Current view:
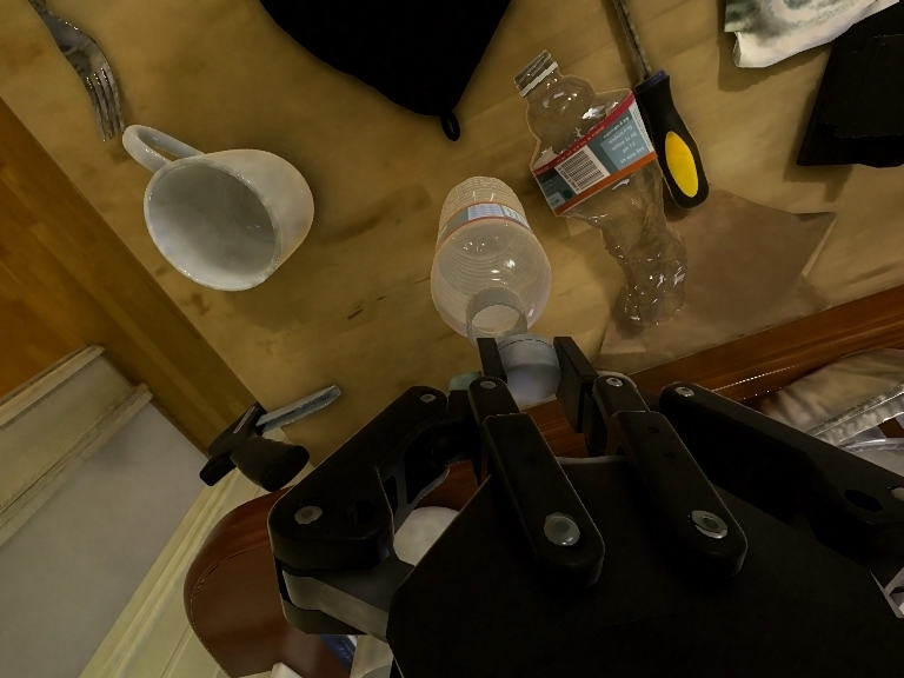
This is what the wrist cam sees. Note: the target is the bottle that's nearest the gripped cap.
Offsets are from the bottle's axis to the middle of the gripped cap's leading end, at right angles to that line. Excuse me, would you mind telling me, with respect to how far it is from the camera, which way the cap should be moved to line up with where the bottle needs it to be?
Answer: Nearer the camera
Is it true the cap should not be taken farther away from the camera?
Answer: Yes
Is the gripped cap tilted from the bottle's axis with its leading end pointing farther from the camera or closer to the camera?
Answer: Closer
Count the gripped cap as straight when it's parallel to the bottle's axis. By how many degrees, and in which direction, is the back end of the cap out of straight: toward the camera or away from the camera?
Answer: 15°, away from the camera
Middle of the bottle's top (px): (497, 329)
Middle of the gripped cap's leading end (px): (521, 356)
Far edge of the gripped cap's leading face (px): (524, 377)
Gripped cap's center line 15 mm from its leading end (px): (528, 385)
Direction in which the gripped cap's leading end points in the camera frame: [-0.05, -0.70, 0.71]
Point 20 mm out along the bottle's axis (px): (500, 354)
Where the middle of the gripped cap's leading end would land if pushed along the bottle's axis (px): (518, 340)
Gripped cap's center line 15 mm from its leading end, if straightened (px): (526, 378)
